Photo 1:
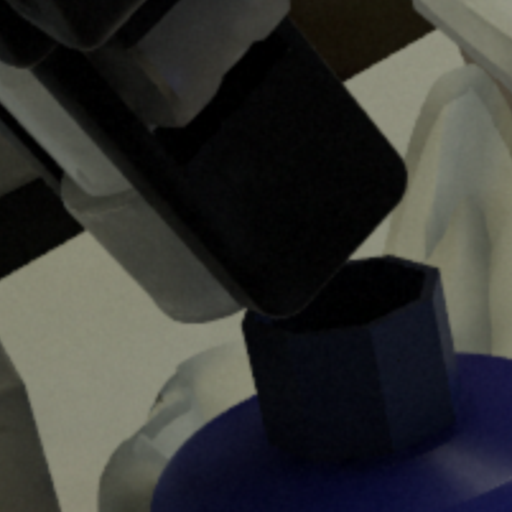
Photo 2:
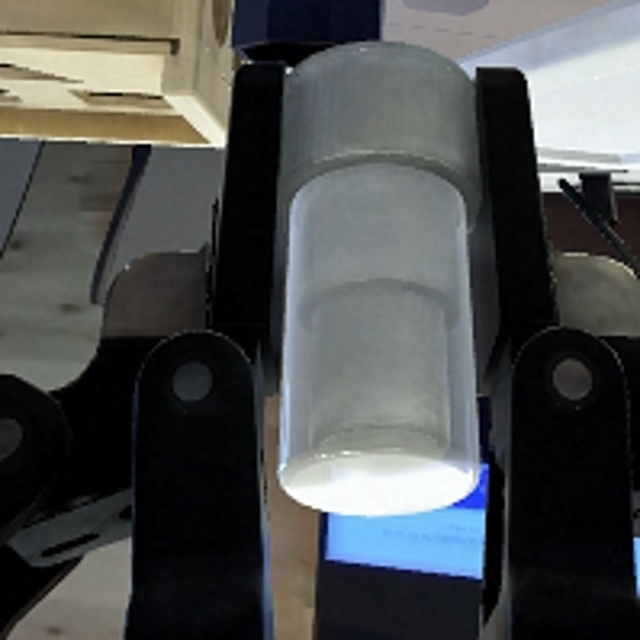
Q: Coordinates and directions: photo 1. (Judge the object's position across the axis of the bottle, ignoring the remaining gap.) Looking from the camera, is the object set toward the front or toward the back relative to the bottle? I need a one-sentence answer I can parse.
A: It is set toward the back.
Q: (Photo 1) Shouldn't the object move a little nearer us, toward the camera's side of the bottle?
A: Yes
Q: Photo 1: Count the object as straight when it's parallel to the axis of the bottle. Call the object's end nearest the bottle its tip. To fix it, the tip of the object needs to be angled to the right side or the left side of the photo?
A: It needs to be angled to the left side.
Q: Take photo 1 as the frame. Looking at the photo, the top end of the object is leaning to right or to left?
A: left
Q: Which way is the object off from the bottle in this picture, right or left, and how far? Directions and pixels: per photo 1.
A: Left, 7 mm
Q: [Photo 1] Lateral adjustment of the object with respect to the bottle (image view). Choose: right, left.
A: Right
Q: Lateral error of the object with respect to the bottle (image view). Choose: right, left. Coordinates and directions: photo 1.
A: Left
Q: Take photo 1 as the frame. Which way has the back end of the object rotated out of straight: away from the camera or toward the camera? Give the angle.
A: Toward the camera, 12°
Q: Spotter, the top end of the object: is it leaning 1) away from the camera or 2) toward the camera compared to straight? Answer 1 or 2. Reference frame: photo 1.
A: 2
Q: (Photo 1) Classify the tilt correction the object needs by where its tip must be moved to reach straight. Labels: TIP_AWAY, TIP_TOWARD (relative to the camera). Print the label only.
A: TIP_TOWARD
